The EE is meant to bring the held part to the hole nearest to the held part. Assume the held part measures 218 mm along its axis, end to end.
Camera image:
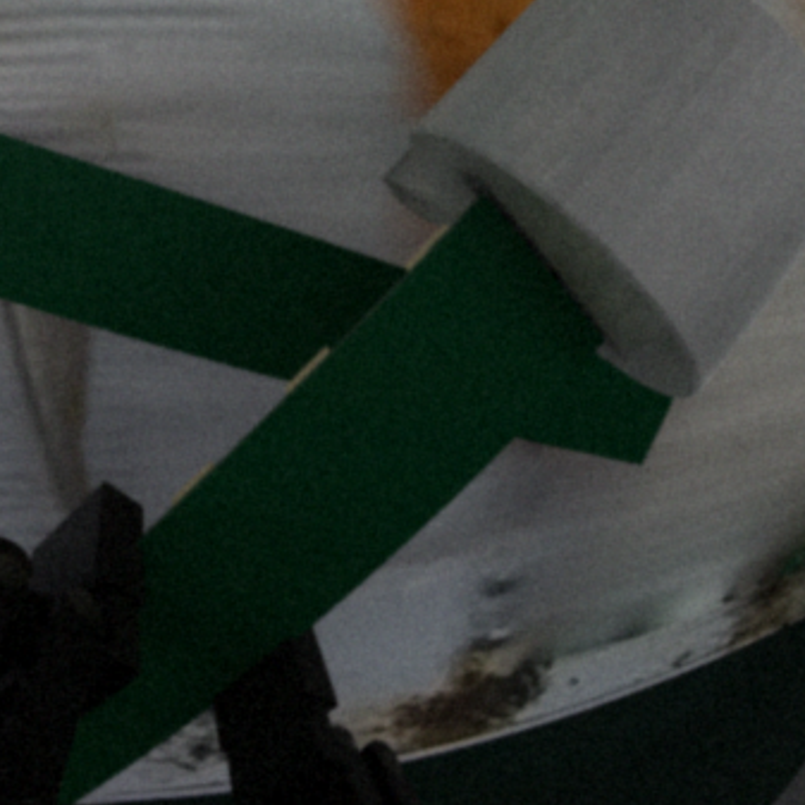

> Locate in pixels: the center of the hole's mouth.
(547, 270)
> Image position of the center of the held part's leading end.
(546, 268)
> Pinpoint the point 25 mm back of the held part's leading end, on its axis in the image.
(418, 403)
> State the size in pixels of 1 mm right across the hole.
7.1
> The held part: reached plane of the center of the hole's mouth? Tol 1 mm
yes
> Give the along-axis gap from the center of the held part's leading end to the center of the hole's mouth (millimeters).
0.4
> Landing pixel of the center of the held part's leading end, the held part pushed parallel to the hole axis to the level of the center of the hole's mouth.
(548, 266)
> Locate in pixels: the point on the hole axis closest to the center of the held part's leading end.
(545, 272)
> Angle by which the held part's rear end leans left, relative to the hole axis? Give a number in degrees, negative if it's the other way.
0.5
